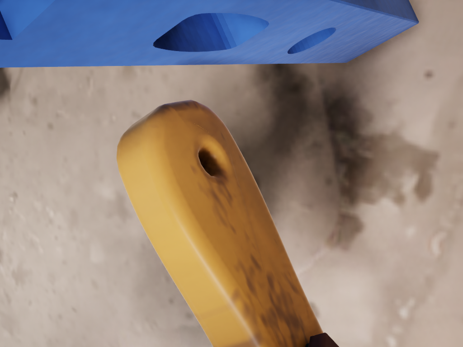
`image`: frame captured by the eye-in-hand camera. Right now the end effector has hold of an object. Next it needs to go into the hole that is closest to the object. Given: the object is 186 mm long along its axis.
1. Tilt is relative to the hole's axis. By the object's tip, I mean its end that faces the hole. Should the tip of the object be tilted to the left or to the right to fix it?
The tip should be tilted to the right.

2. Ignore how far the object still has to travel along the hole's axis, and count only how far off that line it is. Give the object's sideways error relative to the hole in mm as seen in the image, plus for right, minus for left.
-20.8 mm

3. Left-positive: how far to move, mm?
-20.8 mm

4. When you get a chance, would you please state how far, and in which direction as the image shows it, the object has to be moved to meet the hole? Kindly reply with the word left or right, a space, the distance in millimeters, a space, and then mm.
right 20.8 mm

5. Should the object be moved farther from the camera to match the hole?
No

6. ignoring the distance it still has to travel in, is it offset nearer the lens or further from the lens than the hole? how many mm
further from the lens, 2.8 mm

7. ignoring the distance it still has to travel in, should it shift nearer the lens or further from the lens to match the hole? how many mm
nearer the lens, 2.8 mm
